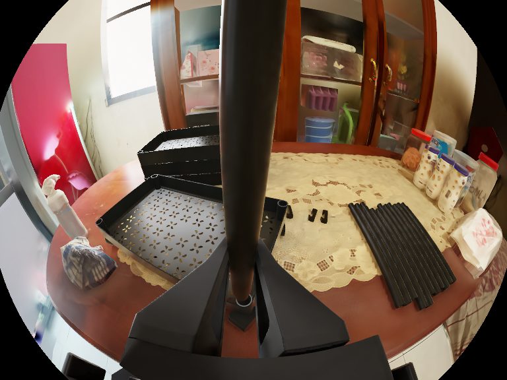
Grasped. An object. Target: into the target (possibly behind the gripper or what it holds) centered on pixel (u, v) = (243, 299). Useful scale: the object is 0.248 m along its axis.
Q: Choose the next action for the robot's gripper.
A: Swing the object's top 3° left and 6° away from the camera, pivoting on its leading end. Shift the object 0.18 cm right and 0.13 cm away from the camera. Then push it straight in.
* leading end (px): (241, 294)
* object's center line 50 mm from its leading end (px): (241, 275)
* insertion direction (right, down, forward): [0.01, 0.82, 0.57]
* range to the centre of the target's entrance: 20.2 cm
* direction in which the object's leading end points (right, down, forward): [-0.06, 0.76, 0.64]
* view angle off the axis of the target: 21°
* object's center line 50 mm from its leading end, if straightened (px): (236, 270)
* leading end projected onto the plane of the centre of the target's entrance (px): (242, 300)
